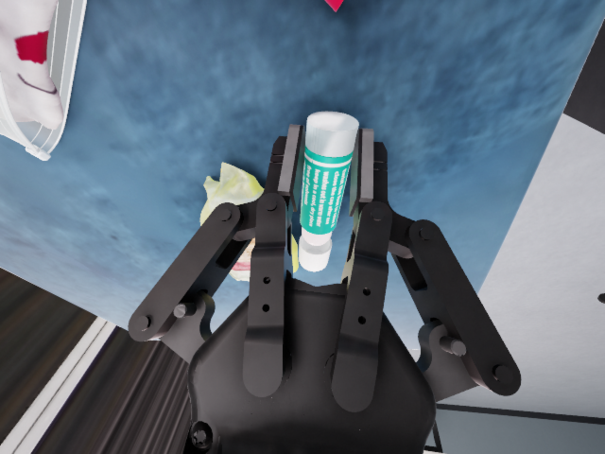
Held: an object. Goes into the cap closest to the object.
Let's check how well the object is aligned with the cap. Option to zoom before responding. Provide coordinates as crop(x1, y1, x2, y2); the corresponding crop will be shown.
crop(230, 130, 400, 300)
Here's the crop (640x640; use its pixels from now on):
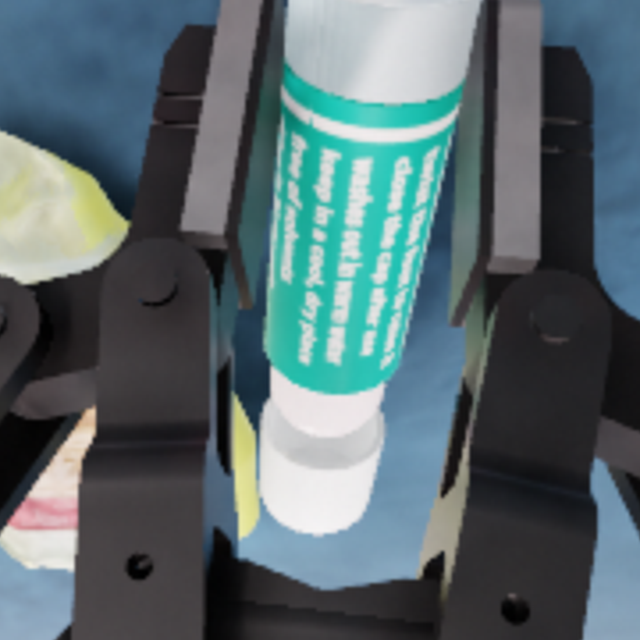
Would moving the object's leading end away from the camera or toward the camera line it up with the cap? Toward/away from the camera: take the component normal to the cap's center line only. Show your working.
Leading end at x=324, y=401, cap at x=323, y=421
Gap along the axis ≈ 8.2 mm
Pushed straight in, it lands at x=320, y=427
Its miss has a component of 6.9 px toward the camera
Scale that way ≈ 3.57 px/mm
Offset = 6.9 / 3.57 = 1.9 mm
Final answer: Away
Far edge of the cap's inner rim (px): x=328, y=382
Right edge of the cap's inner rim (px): x=377, y=428
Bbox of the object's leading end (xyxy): [278, 368, 370, 437]
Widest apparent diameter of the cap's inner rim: 107 px
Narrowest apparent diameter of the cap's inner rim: 80 px
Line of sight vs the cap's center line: 41°
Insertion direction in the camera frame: [-0.04, 0.70, 0.71]
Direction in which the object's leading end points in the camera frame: [-0.06, 0.70, 0.72]
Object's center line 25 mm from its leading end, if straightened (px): x=336, y=310
